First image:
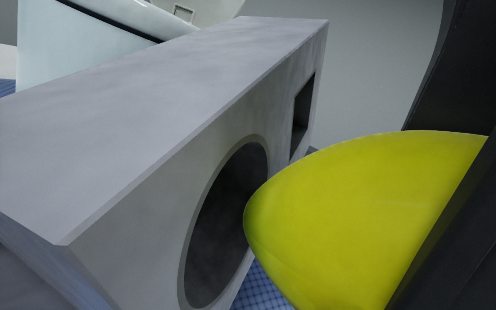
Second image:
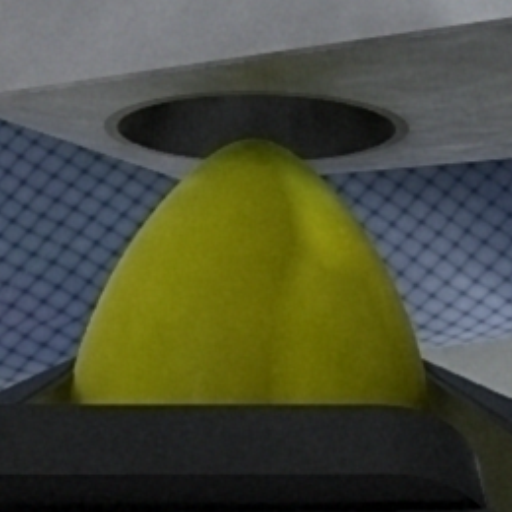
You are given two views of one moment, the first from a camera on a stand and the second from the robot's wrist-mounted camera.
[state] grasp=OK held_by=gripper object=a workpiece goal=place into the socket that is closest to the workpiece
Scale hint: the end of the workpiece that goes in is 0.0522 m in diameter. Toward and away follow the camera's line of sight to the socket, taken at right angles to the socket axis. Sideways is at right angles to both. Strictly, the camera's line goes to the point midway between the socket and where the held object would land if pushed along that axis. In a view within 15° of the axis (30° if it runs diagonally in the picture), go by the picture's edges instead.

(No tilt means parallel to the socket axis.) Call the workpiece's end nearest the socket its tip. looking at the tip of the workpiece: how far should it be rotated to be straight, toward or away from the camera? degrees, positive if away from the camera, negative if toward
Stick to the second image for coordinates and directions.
-10°
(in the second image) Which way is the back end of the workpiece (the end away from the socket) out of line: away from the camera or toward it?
Toward it
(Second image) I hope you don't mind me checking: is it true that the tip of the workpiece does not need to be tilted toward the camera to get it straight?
No
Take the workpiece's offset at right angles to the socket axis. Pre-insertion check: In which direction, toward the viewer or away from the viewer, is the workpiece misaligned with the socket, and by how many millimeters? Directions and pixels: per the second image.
Toward the viewer, 3.6 mm
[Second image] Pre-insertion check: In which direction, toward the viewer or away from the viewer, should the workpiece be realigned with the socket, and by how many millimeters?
Away from the viewer, 3.6 mm
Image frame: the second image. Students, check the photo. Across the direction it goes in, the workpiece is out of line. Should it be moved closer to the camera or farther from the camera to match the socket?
Farther
